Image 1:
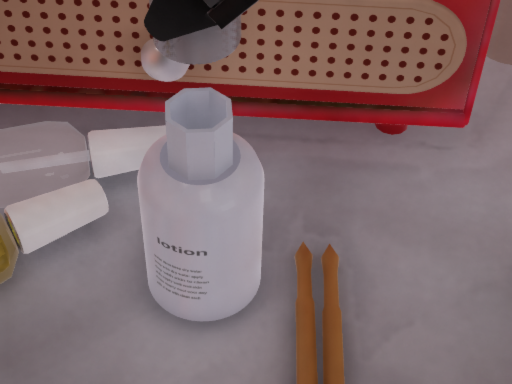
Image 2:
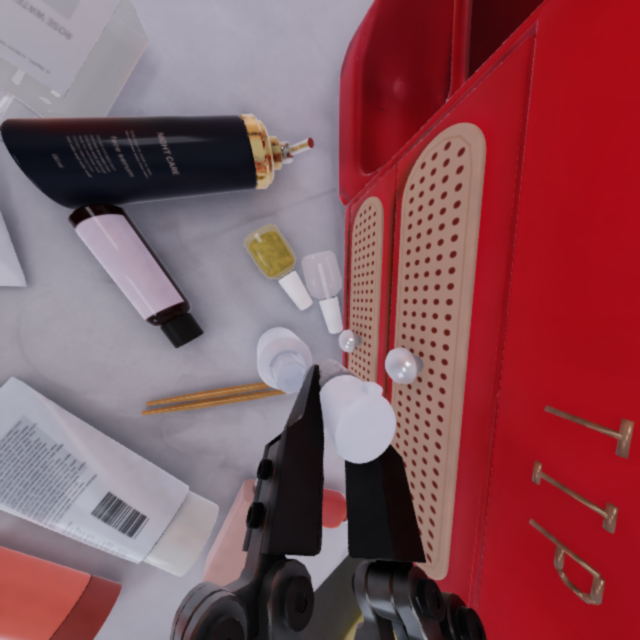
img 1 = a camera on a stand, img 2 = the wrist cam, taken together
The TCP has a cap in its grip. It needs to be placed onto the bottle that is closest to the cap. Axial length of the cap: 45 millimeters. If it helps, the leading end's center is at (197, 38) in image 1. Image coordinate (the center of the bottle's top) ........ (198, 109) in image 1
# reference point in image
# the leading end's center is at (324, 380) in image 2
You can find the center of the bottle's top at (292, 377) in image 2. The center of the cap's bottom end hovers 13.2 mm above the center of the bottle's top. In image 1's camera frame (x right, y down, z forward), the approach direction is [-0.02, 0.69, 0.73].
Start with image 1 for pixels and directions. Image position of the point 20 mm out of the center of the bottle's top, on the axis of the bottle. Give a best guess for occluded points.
(196, 52)
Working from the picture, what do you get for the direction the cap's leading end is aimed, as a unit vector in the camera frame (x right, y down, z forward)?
[0.00, 0.69, 0.73]
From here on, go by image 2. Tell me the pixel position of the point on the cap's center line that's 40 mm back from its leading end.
(360, 422)
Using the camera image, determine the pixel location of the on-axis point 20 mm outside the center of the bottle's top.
(299, 393)
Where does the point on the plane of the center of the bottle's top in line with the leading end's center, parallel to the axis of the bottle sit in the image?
(317, 372)
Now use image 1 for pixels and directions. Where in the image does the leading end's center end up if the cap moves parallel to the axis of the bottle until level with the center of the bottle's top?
(198, 74)
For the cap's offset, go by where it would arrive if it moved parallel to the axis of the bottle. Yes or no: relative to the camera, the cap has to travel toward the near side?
Yes
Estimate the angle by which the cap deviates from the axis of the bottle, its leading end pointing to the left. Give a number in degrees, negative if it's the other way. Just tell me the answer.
-1.2
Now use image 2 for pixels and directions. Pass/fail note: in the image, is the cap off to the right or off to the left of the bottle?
Off to the right
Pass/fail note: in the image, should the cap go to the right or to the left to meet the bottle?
To the left
